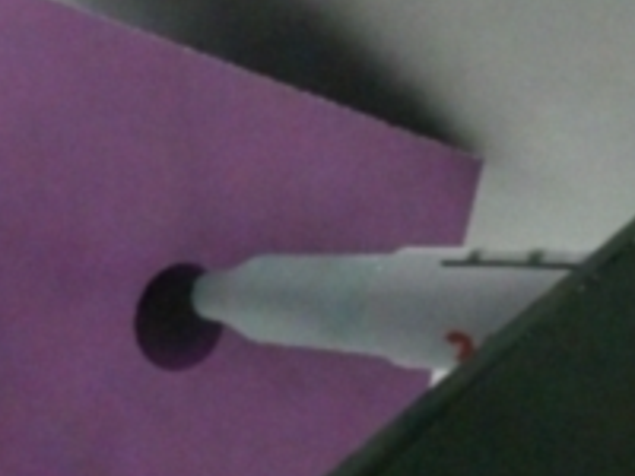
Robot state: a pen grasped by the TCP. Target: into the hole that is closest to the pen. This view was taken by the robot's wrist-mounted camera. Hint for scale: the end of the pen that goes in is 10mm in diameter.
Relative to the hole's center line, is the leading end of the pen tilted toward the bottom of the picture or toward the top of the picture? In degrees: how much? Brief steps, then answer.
Leading end at [187, 293]
30 mm back along its center line: [386, 305]
If it were straight, that would be at [386, 337]
The difference has a component of 30.9 px toward the top of the picture
At about 11.9 px/mm, that's 30.9 / 11.9 = 2.6 mm
Its back end leans asin(2.6 / 30) = 5° that way, so its leading end points toward the bottom of the picture
Answer: down, 5°
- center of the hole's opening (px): [181, 316]
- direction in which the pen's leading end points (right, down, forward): [-0.70, 0.08, 0.71]
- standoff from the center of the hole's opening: 0.4 mm
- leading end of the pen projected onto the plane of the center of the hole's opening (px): [185, 293]
